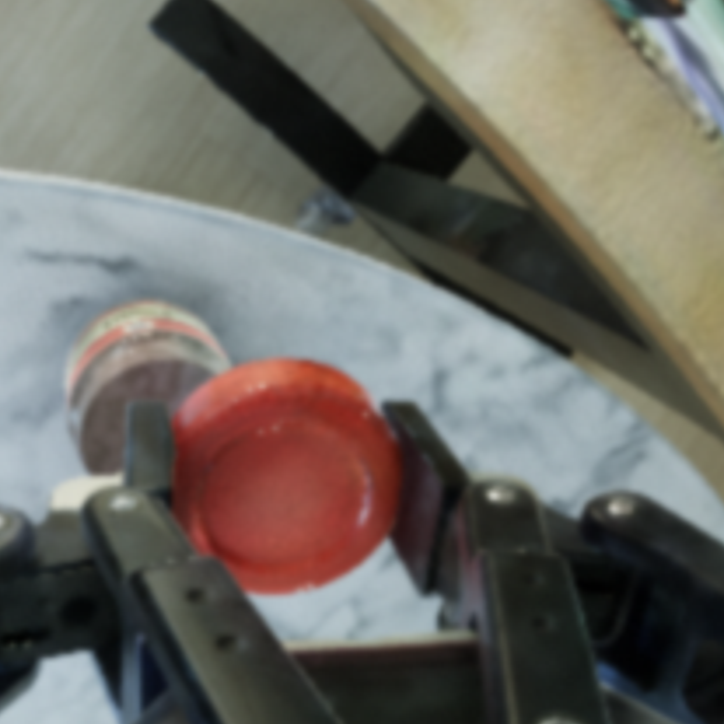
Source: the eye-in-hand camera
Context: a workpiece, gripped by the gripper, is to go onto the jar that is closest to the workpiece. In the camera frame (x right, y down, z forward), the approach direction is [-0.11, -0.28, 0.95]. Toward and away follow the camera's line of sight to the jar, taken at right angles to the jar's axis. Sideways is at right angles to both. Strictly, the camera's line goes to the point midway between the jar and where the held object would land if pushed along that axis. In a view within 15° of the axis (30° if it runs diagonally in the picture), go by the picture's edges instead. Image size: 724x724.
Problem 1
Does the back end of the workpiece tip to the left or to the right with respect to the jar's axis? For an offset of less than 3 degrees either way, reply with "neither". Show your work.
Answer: Leading end at (276, 464)
10 mm back along its center line: (283, 493)
If it were straight, that would be at (290, 487)
The difference has a component of 8.0 px to the left
At about 5.63 px/mm, that's 8.0 / 5.63 = 1.4 mm
Its back end leans asin(1.4 / 10) = 8° that way, so its leading end points to the right
Answer: left
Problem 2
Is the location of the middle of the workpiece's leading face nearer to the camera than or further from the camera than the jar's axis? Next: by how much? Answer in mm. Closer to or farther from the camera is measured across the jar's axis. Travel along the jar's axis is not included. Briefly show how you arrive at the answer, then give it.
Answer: Leading end at (276, 464), jar at (163, 439)
Gap along the axis ≈ 44.7 mm
Pushed straight on, it lands at (230, 384)
Its miss has a component of 23.6 px nearer to the camera
Scale that way ≈ 3.91 px/mm
Offset = 23.6 / 3.91 = 6.0 mm
Answer: 6.0 mm nearer
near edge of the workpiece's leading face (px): (235, 366)
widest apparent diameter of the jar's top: 168 px
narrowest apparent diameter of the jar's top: 152 px
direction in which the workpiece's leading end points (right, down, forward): [0.00, -0.38, 0.92]
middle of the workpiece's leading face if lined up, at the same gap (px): (193, 531)
